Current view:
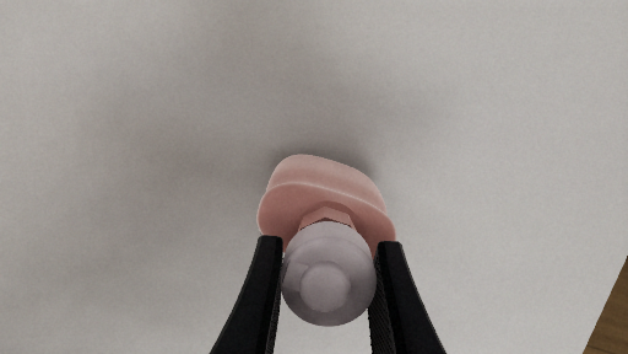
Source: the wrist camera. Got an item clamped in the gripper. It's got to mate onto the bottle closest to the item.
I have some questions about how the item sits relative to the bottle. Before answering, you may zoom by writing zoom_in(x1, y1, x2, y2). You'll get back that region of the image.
zoom_in(270, 190, 410, 330)
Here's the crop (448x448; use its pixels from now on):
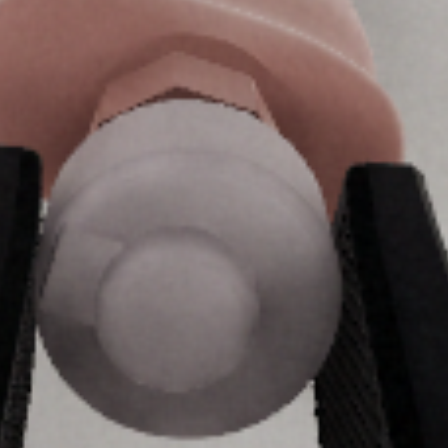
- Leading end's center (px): [185, 231]
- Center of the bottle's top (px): [185, 194]
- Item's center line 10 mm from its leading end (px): [186, 278]
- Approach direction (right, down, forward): [0.02, -0.17, 0.99]
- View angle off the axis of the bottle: 18 deg
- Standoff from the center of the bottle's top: 1.0 mm
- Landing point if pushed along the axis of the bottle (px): [185, 227]
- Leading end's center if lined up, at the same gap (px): [185, 198]
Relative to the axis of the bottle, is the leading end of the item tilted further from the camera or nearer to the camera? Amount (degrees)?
3 deg nearer
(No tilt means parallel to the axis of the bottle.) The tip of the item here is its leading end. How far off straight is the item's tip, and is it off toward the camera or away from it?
3°, toward the camera
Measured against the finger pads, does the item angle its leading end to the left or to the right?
Right
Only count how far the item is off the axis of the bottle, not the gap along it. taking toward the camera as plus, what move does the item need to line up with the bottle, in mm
+3.1 mm
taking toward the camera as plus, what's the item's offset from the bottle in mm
-3.1 mm
